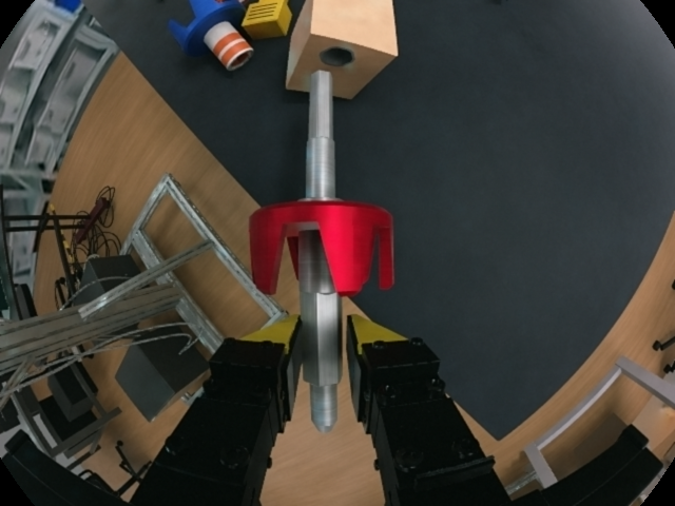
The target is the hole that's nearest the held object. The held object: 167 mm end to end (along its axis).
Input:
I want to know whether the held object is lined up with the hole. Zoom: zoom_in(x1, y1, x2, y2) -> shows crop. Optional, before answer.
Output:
zoom_in(270, 30, 380, 140)
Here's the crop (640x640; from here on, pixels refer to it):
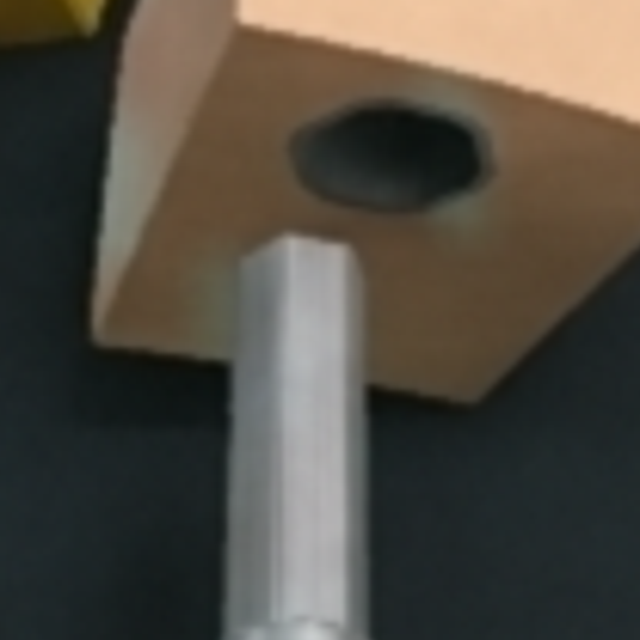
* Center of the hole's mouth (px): (392, 159)
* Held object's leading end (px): (301, 267)
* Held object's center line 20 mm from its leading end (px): (298, 456)
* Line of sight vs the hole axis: 53°
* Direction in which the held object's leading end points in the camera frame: [-0.01, -1.00, 0.02]
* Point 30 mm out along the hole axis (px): (384, 447)
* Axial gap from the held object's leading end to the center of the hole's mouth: 12 mm
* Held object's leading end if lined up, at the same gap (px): (389, 266)
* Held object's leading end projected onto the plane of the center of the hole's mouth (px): (306, 160)
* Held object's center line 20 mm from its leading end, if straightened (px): (291, 469)
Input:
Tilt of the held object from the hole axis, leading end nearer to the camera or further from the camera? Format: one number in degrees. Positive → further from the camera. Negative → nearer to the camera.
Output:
6
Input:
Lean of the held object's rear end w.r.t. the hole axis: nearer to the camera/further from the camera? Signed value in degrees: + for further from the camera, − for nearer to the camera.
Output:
-6
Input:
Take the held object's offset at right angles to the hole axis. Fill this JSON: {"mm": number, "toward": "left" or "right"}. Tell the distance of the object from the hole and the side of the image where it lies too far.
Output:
{"mm": 7, "toward": "left"}
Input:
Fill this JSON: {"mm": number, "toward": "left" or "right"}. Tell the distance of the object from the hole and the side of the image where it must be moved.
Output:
{"mm": 7, "toward": "right"}
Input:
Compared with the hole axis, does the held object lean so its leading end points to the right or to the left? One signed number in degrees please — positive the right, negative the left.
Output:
-1
